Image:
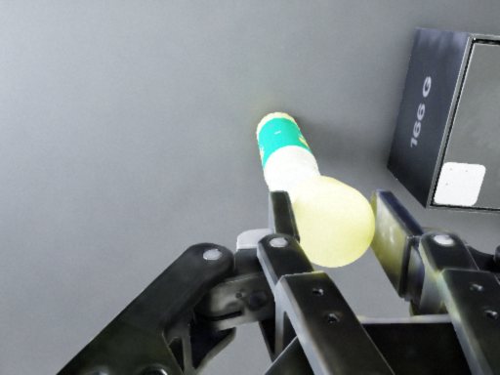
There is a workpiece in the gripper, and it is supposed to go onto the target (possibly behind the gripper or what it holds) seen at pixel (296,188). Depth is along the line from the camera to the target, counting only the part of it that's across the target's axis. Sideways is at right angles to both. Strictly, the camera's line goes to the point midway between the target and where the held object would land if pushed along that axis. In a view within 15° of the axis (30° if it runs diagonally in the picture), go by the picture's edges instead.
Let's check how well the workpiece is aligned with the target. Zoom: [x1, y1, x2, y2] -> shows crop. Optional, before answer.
[230, 140, 420, 330]
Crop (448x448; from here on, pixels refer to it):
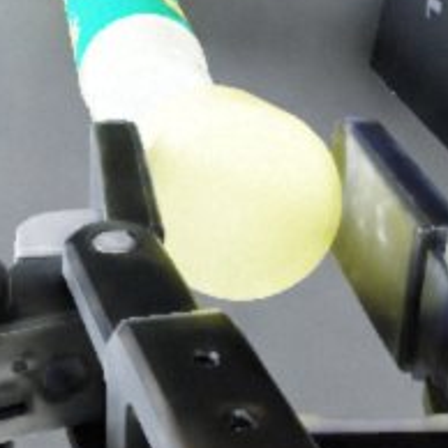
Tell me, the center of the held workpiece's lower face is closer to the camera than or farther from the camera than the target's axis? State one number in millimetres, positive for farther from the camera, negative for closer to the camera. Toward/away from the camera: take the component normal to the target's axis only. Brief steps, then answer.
Leading end at (210, 172), target at (156, 114)
Gap along the axis ≈ 39.1 mm
Pushed straight on, it lands at (178, 95)
Its miss has a component of 10.3 px closer to the camera
Scale that way ≈ 4.37 px/mm
Offset = 10.3 / 4.37 = 2.4 mm
Final answer: -2.4
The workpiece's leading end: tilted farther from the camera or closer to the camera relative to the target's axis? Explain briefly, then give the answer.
If it were straight, the workpiece would be seen about 27° from end-on
It's seen about 14° from end-on
Its back end leans 27 - 14 = 13° closer to the camera, so its leading end points farther from the camera
Final answer: Farther
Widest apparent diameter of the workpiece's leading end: 175 px
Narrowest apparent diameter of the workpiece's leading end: 169 px
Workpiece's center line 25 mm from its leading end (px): (238, 199)
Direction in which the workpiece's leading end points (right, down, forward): [-0.02, -0.11, 0.99]
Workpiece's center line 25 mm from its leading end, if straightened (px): (238, 238)
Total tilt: 15°
